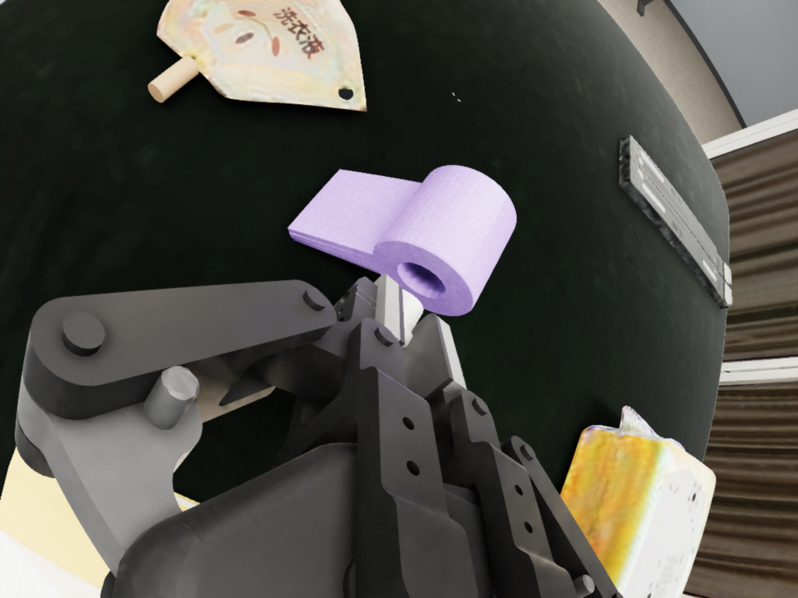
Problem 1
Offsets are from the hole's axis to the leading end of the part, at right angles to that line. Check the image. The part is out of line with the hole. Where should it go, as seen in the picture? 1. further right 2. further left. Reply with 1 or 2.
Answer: 1
